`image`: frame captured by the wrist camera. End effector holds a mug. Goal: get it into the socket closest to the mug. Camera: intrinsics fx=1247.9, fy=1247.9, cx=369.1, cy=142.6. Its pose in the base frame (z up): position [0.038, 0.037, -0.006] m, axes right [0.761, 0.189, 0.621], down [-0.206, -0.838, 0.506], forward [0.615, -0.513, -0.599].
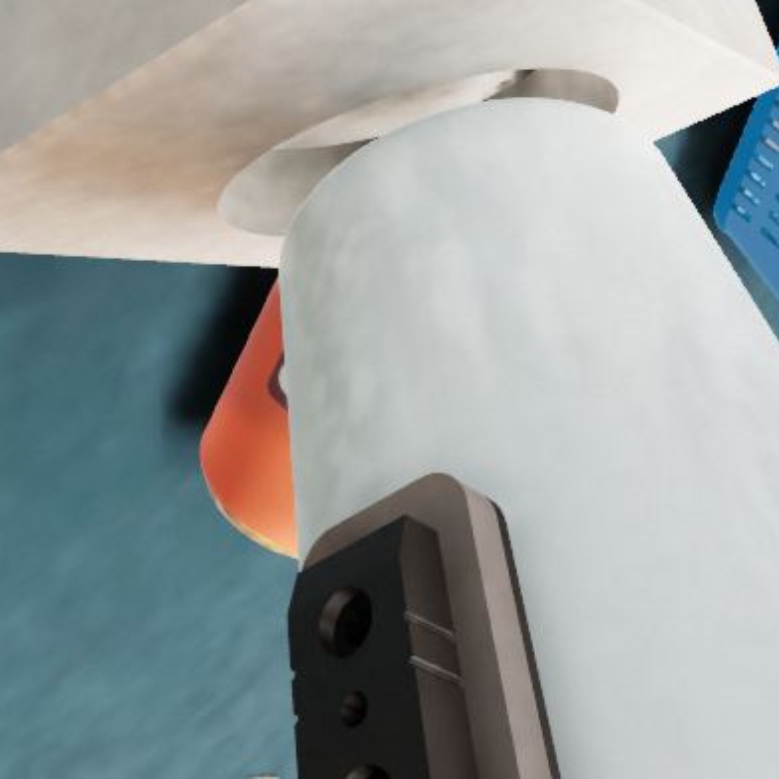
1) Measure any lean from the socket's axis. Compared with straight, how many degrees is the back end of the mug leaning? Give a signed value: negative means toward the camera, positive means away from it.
-24°
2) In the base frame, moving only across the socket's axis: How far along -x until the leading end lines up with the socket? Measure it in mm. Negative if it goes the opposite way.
3.9
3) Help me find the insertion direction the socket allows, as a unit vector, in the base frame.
[0.18, 0.55, -0.81]
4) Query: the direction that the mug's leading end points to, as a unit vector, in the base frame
[0.42, 0.21, -0.88]
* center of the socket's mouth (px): (420, 162)
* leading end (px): (475, 235)
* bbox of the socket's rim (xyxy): [218, 69, 617, 236]
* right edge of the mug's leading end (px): (665, 177)
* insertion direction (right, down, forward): [-0.26, -0.91, 0.32]
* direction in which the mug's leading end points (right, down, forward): [-0.19, -0.71, 0.68]
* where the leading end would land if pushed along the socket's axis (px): (449, 153)
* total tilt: 24 degrees
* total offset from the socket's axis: 4.9 mm
